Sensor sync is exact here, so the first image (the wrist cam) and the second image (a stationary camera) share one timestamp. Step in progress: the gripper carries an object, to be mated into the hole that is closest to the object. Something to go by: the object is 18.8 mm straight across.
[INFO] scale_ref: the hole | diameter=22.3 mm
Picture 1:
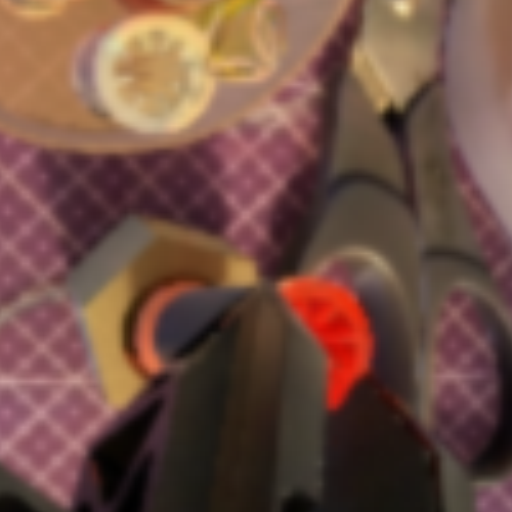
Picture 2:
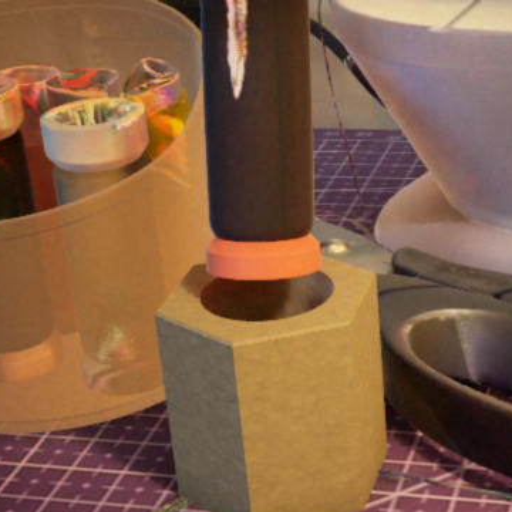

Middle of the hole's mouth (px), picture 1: (181, 333)
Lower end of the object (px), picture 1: (185, 335)
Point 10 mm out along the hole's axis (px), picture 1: (191, 345)
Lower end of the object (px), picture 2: (263, 269)
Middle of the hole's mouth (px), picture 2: (267, 291)
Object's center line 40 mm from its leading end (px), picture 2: (255, 23)
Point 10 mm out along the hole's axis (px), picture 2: (261, 235)
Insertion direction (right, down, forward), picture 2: [0.06, 0.91, 0.42]
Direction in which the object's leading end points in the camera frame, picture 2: [0.02, 0.98, 0.19]
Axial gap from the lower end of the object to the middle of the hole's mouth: 3.8 mm
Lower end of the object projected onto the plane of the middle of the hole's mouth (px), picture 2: (265, 290)
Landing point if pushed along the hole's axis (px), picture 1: (181, 331)
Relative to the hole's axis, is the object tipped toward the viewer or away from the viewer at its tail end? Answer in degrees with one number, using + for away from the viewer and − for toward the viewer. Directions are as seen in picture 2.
13
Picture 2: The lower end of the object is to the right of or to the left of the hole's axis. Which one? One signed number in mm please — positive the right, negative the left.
-0.2
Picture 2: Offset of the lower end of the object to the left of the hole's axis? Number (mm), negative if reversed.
0.2
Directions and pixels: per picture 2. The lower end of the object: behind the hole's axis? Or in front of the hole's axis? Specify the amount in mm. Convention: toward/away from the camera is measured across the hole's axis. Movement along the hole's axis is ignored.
Behind, 0.4 mm
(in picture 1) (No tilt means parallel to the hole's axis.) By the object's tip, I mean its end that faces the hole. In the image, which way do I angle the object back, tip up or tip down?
Tip up
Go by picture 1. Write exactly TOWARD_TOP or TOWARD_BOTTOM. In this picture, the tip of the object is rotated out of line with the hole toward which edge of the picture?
TOWARD_BOTTOM
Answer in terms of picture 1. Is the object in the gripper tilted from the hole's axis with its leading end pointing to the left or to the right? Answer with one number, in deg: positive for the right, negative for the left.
-10
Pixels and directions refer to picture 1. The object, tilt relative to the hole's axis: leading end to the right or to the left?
Left
